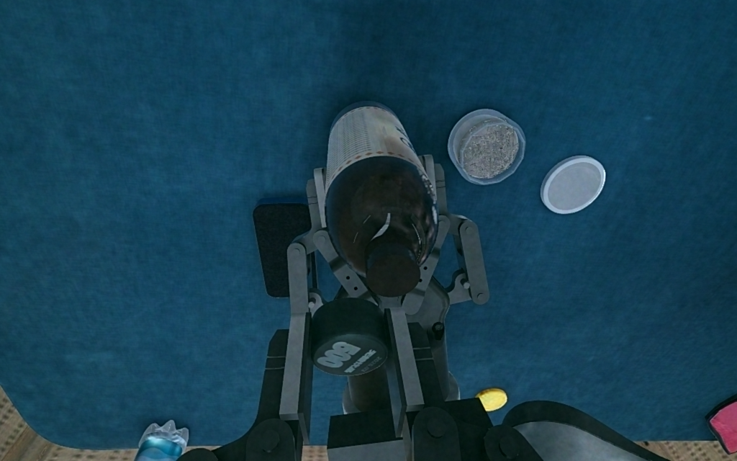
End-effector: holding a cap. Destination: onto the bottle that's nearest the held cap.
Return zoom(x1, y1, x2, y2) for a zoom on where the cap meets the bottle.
zoom(250, 230, 470, 450)
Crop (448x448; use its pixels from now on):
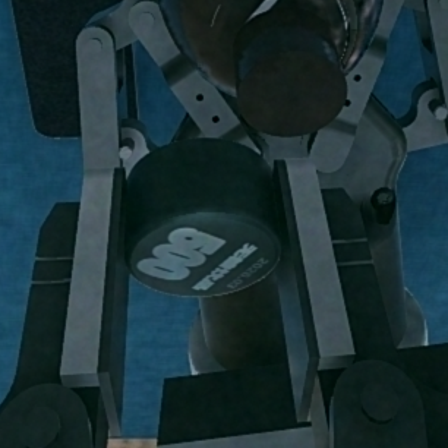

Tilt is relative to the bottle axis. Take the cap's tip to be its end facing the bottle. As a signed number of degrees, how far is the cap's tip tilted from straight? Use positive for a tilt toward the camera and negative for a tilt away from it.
+8°

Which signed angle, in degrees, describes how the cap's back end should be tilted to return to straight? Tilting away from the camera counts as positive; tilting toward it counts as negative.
-8°

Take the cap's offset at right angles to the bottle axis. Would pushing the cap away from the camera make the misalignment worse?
Yes

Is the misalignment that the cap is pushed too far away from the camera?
Yes
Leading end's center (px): (200, 184)
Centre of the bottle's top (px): (292, 96)
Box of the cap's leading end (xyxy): [126, 137, 273, 225]
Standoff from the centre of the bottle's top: 2.15 cm
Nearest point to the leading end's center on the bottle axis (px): (306, 168)
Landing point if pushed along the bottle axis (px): (198, 110)
